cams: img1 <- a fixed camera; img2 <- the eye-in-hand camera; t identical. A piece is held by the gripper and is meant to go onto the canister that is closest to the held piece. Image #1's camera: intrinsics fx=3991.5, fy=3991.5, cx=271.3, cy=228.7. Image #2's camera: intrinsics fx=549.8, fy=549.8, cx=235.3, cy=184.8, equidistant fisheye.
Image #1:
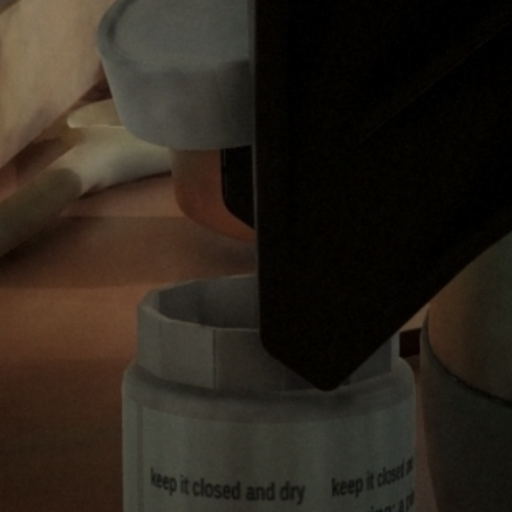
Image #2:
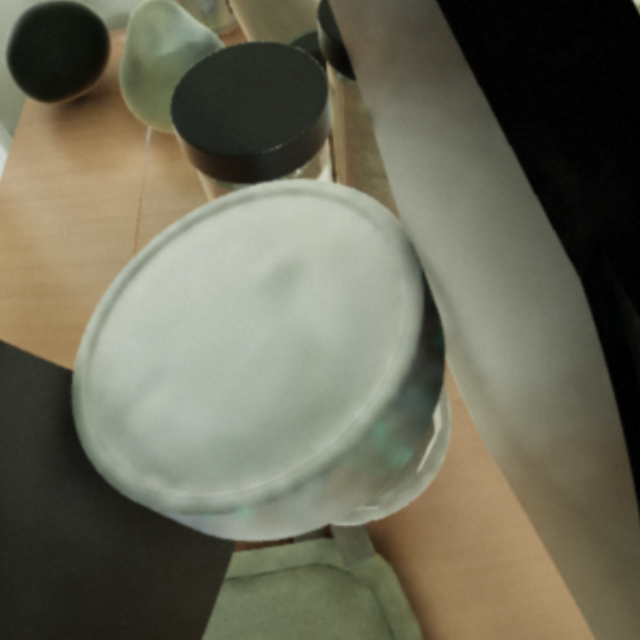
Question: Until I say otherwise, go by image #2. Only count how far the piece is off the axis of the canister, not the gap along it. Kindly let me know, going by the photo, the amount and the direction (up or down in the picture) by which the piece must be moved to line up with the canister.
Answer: Up, 1.5 mm
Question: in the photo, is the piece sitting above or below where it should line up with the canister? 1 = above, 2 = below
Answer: 2
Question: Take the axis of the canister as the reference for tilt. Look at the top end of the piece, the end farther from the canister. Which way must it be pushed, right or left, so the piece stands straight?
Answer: Right
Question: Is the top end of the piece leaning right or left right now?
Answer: Left
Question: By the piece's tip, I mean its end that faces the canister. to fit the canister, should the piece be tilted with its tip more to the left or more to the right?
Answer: left
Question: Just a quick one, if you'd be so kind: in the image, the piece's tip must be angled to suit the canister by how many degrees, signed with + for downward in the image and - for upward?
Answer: -13°
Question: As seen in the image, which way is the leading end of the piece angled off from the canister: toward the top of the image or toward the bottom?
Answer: bottom
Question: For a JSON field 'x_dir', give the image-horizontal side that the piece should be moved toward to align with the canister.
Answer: right
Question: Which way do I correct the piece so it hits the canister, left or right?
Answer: right
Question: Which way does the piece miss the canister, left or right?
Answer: left
